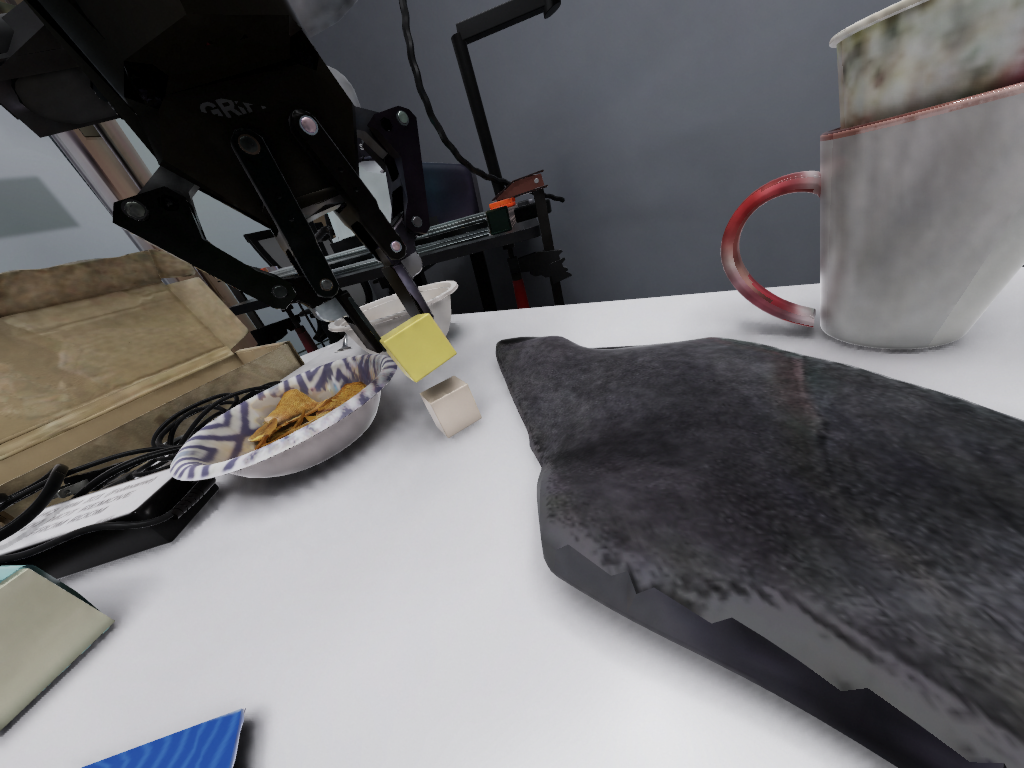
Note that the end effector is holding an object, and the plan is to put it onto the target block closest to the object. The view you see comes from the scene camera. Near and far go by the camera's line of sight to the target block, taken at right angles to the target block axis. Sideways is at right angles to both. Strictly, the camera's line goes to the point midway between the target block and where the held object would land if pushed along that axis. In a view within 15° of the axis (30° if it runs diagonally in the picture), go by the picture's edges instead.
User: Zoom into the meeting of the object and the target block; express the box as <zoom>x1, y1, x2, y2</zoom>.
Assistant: <zoom>360, 280, 510, 430</zoom>
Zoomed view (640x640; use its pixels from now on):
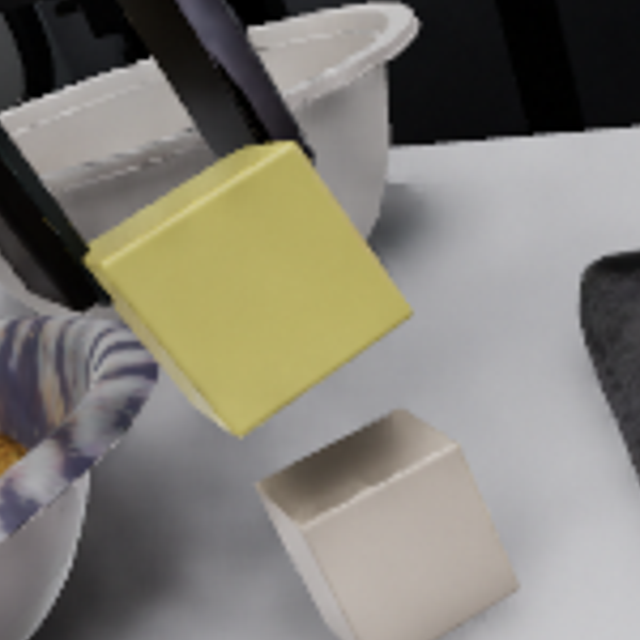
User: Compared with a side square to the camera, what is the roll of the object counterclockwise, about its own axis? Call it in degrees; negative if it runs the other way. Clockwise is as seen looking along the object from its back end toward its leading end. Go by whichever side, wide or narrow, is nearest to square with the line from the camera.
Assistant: 8.7
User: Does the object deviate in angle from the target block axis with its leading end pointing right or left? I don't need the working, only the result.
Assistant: right
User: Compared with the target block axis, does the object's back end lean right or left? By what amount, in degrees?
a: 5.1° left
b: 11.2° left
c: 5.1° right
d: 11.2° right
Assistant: b
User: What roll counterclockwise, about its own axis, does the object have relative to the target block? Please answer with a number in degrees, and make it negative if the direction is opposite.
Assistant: -1.2
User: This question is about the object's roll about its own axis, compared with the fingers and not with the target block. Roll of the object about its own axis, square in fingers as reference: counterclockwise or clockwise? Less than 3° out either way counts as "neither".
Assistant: clockwise
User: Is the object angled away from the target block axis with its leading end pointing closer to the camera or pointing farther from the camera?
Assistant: closer
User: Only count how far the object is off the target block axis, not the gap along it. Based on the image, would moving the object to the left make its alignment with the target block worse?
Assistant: Yes
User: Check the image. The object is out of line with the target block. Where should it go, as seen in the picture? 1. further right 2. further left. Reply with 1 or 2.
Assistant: 1
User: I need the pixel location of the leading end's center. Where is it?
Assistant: [302, 364]
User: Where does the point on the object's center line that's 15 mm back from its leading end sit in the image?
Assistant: [241, 277]
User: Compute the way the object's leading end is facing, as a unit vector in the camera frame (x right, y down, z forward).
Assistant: [0.46, 0.79, 0.41]
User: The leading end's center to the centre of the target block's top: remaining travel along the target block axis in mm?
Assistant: 18.3 mm
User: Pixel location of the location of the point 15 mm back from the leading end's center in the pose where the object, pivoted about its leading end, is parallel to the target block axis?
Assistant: [261, 270]
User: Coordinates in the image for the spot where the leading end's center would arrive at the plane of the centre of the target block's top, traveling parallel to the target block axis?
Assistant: [348, 470]
